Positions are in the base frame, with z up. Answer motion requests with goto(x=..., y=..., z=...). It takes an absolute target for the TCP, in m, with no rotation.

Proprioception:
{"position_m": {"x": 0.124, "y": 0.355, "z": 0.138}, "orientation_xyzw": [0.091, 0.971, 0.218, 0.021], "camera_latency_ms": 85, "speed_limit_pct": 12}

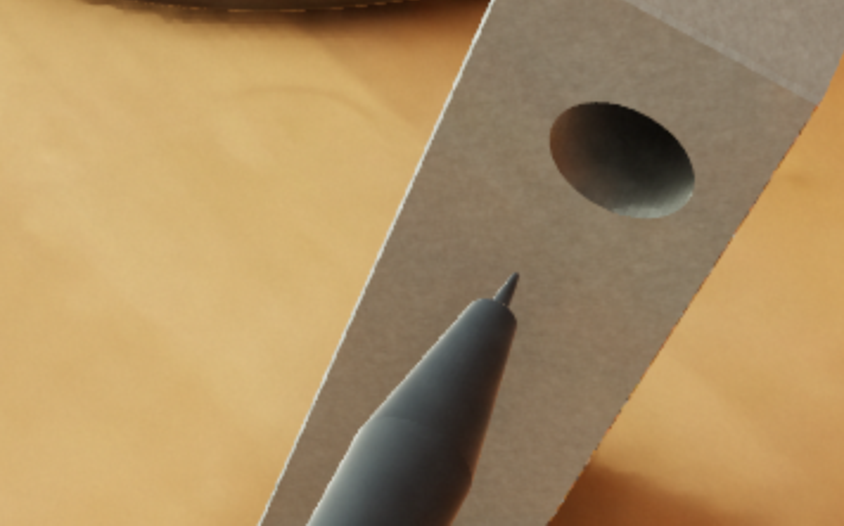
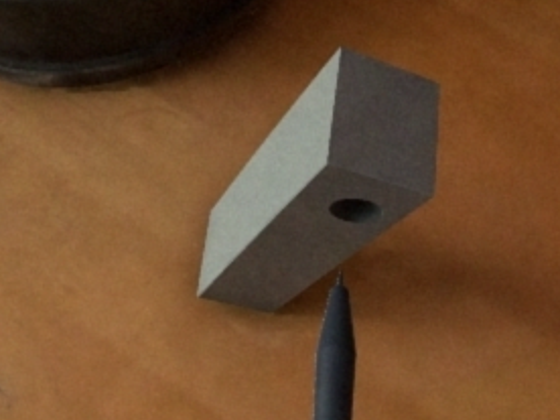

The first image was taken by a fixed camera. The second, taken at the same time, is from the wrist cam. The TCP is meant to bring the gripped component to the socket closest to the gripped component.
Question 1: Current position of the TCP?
{"x": 0.124, "y": 0.355, "z": 0.138}
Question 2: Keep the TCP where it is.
goto(x=0.124, y=0.355, z=0.138)
